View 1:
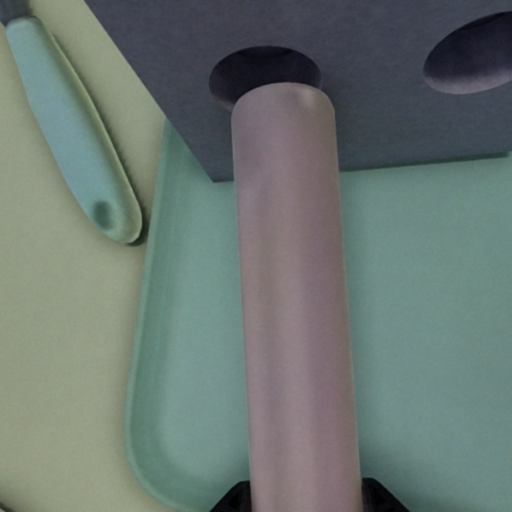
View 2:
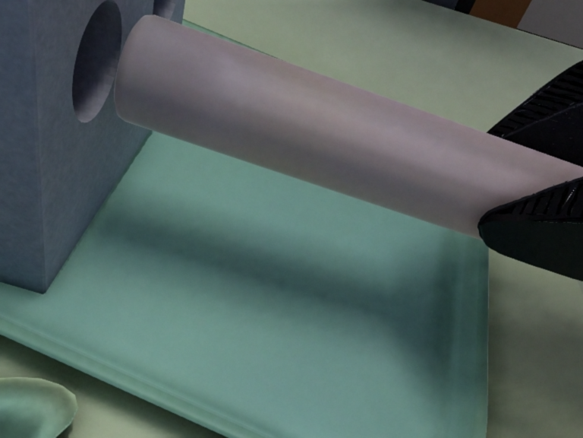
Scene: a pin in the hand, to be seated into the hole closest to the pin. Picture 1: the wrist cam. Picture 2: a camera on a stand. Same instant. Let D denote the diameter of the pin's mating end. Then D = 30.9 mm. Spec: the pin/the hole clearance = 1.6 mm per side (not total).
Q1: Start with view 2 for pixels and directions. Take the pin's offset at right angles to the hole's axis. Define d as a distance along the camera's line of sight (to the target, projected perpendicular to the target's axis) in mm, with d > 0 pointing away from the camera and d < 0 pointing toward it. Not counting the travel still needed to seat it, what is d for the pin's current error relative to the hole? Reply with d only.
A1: 4.1

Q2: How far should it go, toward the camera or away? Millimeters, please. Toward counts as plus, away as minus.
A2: +4.1 mm

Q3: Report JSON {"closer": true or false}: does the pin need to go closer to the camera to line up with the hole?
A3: {"closer": true}

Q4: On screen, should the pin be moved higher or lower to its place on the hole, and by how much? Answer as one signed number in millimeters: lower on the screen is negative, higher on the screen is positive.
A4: -1.9 mm
